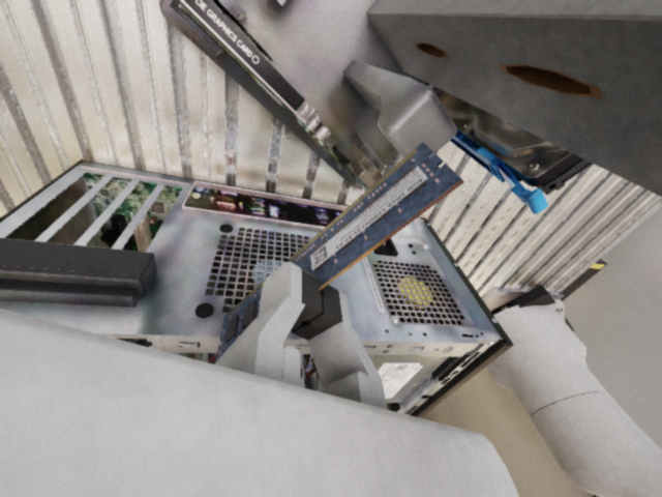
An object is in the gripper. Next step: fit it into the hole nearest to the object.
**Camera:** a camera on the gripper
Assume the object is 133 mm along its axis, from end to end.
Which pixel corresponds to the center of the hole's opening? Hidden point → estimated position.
(541, 77)
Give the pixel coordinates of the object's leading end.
(441, 159)
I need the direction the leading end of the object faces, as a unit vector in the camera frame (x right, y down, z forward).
[0.71, -0.58, -0.40]
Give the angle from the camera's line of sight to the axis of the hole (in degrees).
67.9
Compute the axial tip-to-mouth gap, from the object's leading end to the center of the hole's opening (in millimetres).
34
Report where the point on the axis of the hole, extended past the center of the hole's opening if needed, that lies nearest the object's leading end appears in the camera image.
(441, 161)
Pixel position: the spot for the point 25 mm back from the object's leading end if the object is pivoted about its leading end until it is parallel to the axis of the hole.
(382, 208)
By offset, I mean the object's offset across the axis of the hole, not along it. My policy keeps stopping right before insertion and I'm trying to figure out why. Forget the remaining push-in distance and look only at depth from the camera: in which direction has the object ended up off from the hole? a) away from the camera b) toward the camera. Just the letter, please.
b
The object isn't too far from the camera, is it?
No, it isn't.
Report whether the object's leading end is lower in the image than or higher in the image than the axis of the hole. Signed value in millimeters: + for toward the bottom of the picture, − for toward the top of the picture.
-1
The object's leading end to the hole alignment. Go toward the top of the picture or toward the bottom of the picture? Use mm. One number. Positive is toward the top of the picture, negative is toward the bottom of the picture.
-1
